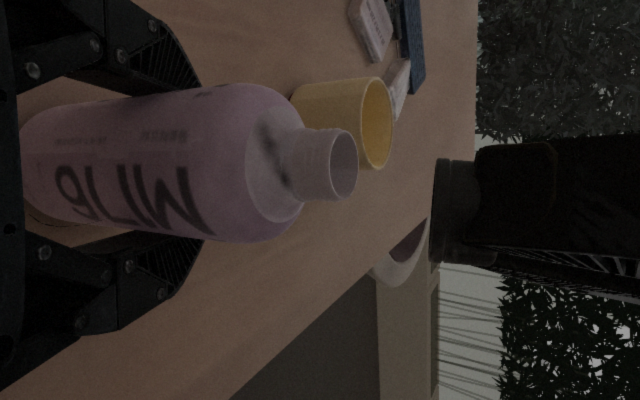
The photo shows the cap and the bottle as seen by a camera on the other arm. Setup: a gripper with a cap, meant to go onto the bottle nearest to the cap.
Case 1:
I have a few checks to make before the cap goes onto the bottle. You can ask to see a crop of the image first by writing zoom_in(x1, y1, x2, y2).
zoom_in(220, 40, 510, 330)
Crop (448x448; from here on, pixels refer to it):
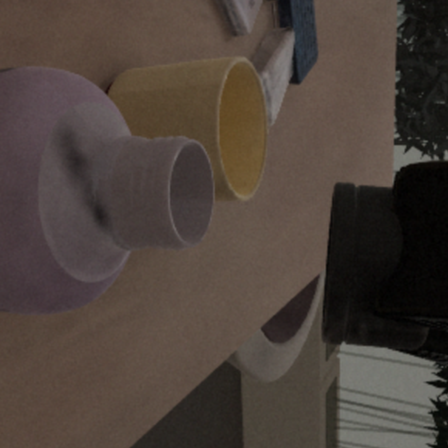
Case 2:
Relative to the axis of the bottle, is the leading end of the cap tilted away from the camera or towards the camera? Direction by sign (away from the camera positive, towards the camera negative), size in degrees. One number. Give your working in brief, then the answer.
Leading end at (327, 262)
10 mm back along its center line: (383, 267)
If it were straight, that would be at (382, 266)
The difference has a component of 2.1 px away from the camera
At about 0.88 px/mm, that's 2.1 / 0.88 = 2.4 mm
Its rear end leans asin(2.4 / 10) = 14° that way, so its leading end points towards the camera
=> -14
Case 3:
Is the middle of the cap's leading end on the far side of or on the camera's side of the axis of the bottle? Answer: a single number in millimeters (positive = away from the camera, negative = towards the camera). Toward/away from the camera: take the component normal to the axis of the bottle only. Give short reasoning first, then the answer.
Leading end at (327, 262), bottle at (192, 194)
Gap along the axis ≈ 30.9 mm
Pushed straight on, it lands at (183, 253)
Its miss has a component of 6.9 px towards the camera
Scale that way ≈ 2.02 px/mm
Offset = 6.9 / 2.02 = 3.4 mm
=> -3.4
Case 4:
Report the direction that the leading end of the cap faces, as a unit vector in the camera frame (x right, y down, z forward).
[-0.96, -0.08, 0.26]
